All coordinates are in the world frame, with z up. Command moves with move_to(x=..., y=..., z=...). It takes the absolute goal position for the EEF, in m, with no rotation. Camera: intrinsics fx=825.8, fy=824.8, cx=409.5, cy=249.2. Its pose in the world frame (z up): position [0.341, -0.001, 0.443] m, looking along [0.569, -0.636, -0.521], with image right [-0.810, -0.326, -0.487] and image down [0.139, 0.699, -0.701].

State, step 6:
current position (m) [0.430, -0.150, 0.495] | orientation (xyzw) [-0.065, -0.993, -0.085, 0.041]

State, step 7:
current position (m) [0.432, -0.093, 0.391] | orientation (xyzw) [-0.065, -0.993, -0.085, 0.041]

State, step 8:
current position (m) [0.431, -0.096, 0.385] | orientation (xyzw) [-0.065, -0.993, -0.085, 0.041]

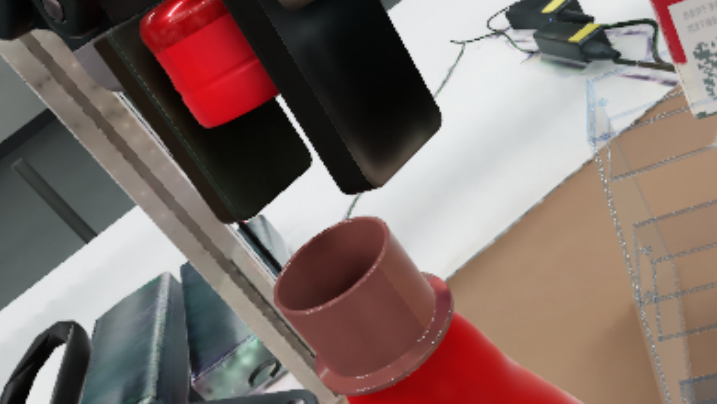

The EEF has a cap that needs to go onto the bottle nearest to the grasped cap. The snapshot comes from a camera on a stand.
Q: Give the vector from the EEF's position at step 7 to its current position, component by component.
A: [-0.001, -0.003, -0.006]
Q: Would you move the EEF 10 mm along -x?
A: move_to(x=0.421, y=-0.096, z=0.385)
